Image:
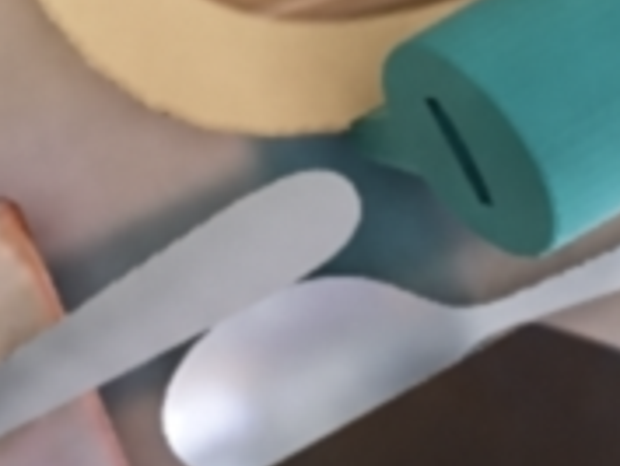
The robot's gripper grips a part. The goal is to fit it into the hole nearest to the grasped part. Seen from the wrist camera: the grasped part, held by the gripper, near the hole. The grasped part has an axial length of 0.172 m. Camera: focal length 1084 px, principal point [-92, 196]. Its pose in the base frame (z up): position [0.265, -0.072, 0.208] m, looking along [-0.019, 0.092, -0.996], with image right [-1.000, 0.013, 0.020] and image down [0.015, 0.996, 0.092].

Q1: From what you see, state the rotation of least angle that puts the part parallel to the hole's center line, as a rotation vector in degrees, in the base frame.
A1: [-1, 1, 1]
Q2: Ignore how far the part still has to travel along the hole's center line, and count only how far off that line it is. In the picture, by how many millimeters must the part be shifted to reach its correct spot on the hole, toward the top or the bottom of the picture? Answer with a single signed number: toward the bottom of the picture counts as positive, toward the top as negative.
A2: +3.0 mm
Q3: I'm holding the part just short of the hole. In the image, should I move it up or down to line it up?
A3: down
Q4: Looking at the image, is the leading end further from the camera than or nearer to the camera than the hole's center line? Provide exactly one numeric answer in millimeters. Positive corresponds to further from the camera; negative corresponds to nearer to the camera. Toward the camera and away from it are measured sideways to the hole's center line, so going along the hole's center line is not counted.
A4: -1.6
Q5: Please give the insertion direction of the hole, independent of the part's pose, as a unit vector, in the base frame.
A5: [-0.87, -0.50, 0.00]
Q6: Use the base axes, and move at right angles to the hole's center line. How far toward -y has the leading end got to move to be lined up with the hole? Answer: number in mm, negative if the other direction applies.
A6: -2.9
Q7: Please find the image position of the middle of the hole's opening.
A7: [461, 152]
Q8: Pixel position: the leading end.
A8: [354, 191]
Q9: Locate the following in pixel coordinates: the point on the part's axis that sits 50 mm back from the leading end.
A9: [75, 351]
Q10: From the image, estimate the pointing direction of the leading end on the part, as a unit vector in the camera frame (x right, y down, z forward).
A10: [0.87, -0.50, 0.00]
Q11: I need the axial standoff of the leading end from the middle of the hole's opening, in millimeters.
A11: 17.5 mm
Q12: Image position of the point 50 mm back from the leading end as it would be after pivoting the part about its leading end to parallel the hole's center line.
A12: [75, 352]
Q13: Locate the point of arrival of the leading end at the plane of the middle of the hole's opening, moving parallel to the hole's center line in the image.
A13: [453, 133]
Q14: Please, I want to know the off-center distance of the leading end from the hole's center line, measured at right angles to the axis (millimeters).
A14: 3.3 mm
